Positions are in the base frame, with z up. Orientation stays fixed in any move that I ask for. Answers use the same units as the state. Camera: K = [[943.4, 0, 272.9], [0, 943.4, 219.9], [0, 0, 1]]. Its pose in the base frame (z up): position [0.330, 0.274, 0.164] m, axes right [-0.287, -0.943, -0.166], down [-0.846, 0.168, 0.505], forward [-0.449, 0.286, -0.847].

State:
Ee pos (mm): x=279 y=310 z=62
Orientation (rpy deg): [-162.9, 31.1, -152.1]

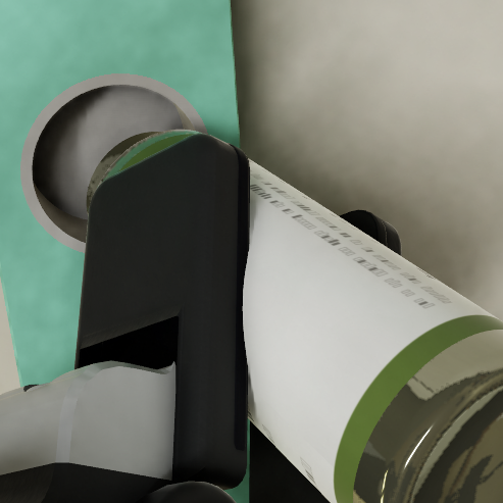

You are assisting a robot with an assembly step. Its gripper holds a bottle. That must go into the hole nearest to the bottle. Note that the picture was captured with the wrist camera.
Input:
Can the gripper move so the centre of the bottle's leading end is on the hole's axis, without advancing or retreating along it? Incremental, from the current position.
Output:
x=4 y=2 z=1
